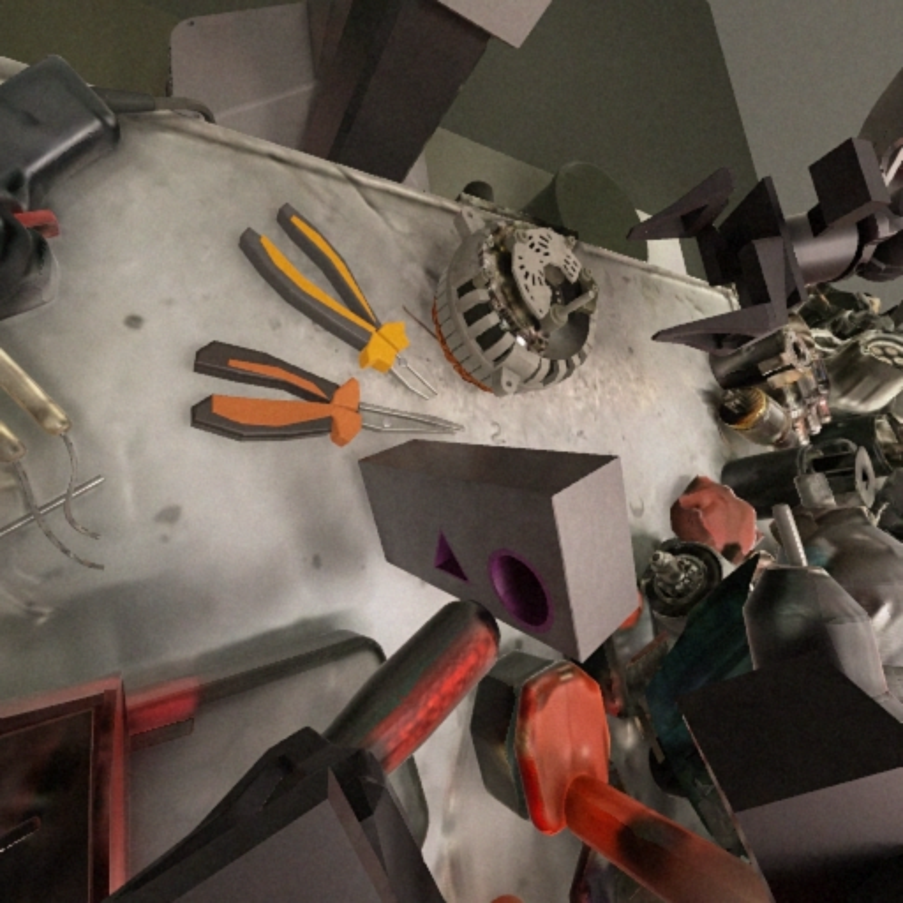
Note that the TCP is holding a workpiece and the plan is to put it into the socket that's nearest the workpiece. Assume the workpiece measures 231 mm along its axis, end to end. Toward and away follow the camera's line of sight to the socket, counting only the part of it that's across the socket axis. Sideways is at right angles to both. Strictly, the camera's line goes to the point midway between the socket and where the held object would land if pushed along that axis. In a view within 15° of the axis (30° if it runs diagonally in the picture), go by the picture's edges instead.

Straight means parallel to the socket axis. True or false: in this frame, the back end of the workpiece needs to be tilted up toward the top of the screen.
True
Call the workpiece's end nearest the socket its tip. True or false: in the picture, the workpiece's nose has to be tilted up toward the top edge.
False
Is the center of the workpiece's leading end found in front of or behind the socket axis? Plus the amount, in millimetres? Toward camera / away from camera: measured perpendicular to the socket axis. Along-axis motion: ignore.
3.0 mm behind
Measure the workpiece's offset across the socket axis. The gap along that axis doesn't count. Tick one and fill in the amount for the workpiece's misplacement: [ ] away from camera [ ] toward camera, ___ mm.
Away from camera, 3.0 mm
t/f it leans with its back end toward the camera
true
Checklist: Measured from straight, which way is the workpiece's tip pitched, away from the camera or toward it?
The tip is pitched 2.3° away from the camera.
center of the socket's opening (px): (519, 590)
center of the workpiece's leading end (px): (481, 619)
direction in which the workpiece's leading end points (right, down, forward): [0.64, -0.43, 0.64]
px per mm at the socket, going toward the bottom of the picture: 2.4
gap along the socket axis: 21.7 mm
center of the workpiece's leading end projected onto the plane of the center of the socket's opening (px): (516, 593)
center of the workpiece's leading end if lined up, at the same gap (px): (483, 616)
